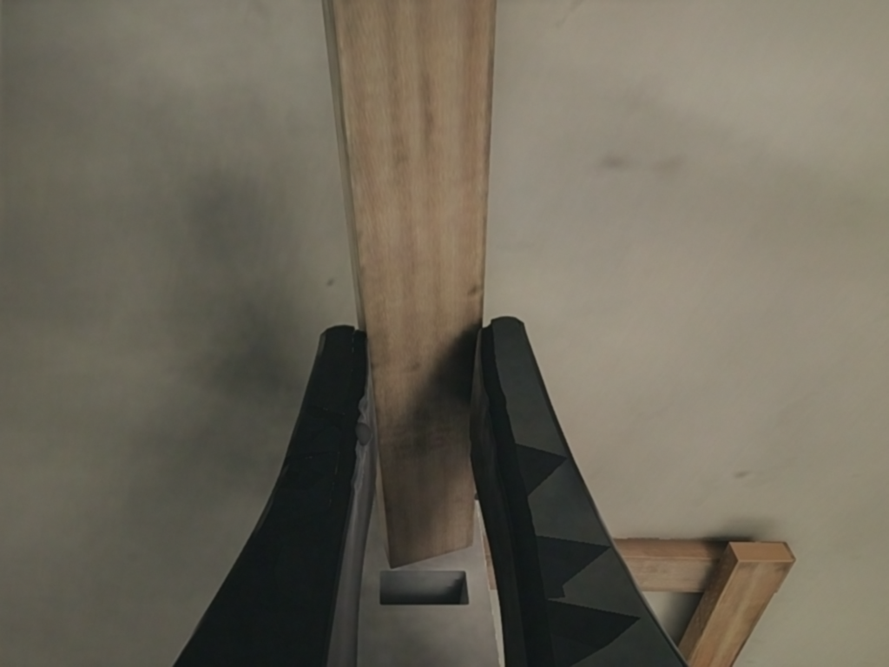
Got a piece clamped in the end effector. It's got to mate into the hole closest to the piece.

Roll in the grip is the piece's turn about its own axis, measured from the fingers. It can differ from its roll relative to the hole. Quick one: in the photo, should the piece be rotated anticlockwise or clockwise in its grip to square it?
It should be rotated clockwise in its grip.
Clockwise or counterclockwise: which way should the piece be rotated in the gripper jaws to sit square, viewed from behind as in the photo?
Clockwise
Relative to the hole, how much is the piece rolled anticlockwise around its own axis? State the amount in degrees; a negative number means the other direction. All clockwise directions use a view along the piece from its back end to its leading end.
14
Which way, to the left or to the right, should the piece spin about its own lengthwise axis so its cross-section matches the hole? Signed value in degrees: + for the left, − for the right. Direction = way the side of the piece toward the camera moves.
14
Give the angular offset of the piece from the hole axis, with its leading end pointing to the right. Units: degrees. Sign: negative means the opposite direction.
5
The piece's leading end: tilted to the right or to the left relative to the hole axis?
right
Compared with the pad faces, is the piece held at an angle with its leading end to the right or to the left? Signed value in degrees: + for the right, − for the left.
0
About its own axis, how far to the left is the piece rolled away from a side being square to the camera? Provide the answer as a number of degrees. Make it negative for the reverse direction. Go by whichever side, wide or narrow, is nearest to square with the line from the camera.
-15
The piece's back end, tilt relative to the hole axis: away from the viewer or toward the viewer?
toward
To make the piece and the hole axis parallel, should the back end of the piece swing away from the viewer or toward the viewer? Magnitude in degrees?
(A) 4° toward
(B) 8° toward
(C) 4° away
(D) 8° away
D
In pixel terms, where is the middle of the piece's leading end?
[427, 543]
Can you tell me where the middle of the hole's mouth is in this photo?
[423, 587]
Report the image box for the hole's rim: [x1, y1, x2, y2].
[379, 570, 469, 605]
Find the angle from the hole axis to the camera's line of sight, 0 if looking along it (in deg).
36°
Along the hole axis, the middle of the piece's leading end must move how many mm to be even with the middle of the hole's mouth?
14 mm
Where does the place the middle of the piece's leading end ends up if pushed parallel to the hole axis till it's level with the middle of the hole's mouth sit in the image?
[422, 587]
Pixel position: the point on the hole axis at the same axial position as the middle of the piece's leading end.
[429, 543]
